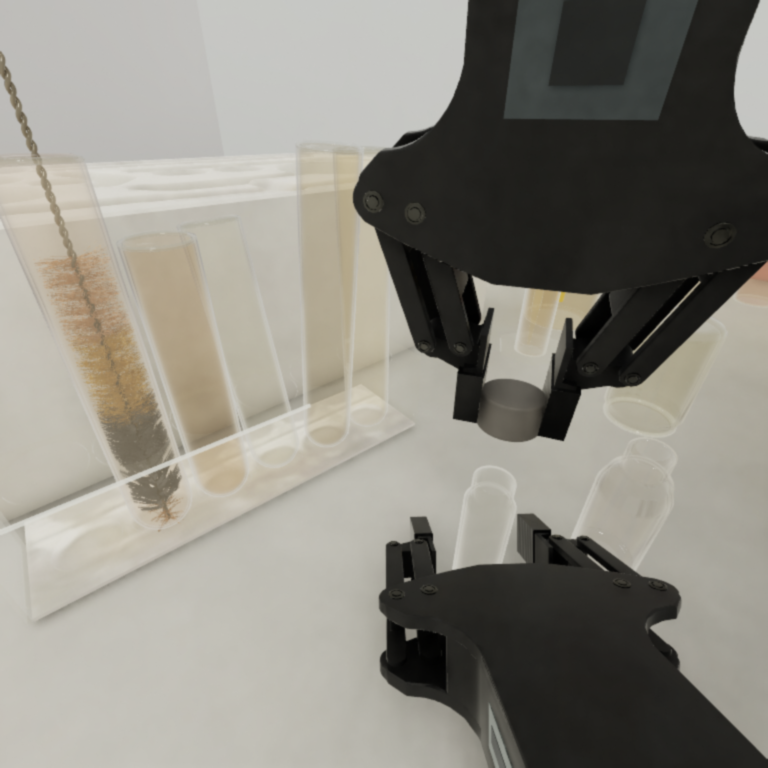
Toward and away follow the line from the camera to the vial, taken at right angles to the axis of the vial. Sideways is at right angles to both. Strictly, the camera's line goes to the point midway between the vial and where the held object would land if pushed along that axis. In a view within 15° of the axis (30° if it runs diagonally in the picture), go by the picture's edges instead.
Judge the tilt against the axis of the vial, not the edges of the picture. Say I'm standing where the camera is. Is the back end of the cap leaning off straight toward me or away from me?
Away

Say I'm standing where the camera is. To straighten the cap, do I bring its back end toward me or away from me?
Toward

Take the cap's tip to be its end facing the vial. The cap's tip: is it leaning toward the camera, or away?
toward

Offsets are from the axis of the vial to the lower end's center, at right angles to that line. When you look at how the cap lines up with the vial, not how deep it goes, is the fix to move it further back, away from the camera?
Yes
